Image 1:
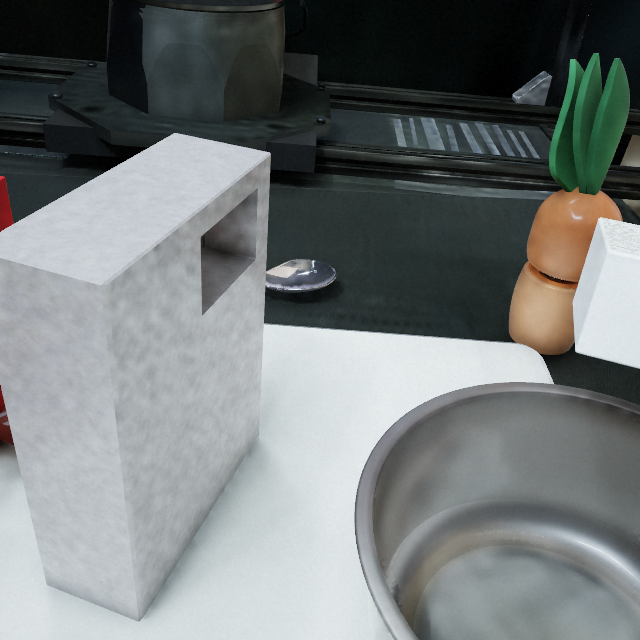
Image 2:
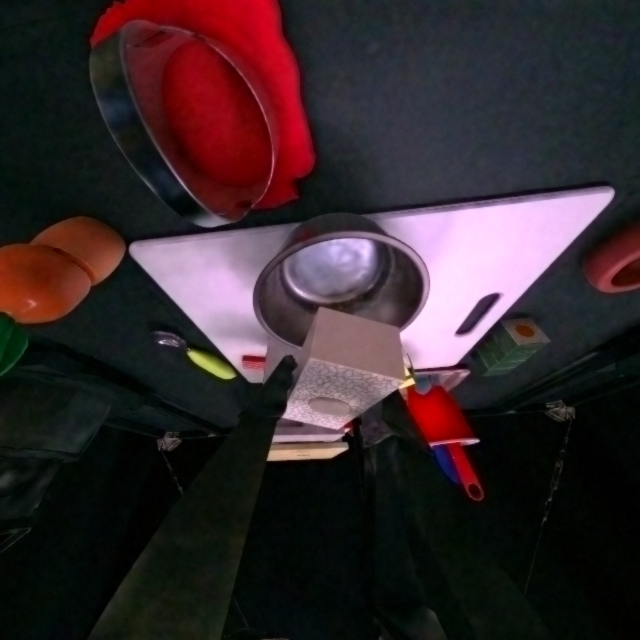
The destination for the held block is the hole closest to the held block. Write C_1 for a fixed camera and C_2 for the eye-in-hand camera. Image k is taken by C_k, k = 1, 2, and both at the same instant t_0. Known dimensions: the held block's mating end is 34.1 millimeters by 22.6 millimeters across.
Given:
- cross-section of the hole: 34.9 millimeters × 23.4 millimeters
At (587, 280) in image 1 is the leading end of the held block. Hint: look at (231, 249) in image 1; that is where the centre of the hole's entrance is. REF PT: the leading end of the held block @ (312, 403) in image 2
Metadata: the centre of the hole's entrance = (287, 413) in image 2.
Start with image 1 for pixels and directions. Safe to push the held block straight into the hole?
Not yet. Roll the held block 11° anticlockwise, as seen from its tail end. Move the held block 12.9 mm toward the bottom of the picture and 13.2 mm further from the camera. Then push it straight in.
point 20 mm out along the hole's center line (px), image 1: (298, 266)
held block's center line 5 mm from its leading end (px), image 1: (610, 285)
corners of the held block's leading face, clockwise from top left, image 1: (598, 216), (607, 250), (574, 353), (571, 303)
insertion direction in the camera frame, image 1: [-0.94, -0.25, 0.23]
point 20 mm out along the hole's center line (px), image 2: (289, 407)
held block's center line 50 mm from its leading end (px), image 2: (336, 366)
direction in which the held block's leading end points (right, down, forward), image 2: [-0.23, 0.61, 0.75]
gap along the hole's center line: 90.3 mm
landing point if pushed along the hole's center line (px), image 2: (292, 433)
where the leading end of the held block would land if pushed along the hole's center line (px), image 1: (222, 196)
